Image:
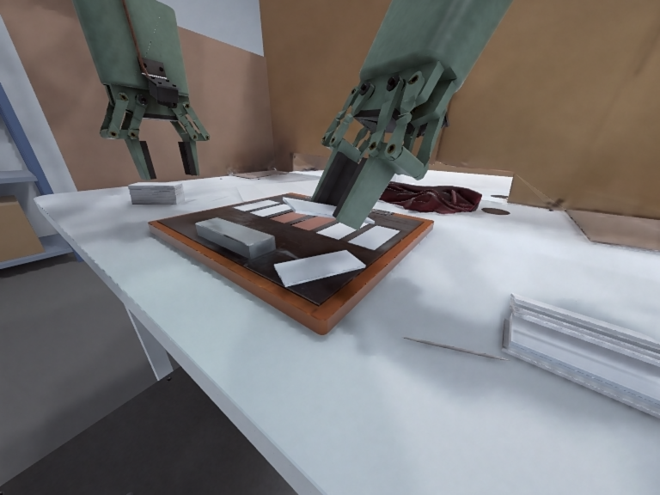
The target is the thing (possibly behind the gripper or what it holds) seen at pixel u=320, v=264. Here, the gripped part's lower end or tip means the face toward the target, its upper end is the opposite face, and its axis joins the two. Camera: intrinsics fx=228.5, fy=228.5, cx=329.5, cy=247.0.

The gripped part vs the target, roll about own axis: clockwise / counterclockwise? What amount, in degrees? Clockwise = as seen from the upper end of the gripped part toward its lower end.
Clockwise, 1°
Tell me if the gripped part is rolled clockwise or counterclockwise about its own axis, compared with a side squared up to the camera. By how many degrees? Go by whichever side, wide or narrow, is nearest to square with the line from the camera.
Counterclockwise, 30°
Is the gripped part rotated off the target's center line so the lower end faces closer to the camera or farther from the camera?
Closer
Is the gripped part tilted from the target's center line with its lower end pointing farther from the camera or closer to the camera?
Closer
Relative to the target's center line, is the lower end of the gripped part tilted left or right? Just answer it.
Left
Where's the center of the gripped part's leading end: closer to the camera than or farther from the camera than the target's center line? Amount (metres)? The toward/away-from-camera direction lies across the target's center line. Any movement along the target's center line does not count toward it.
Farther, 0.013 m
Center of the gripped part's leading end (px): x=329, y=212
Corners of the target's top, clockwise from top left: x=273, y=264, x=346, y=249, x=366, y=265, x=284, y=284
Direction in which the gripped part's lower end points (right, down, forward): [-0.26, 0.90, 0.36]
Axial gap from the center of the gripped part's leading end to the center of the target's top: 0.045 m
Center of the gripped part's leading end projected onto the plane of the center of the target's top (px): x=328, y=258
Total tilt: 14°
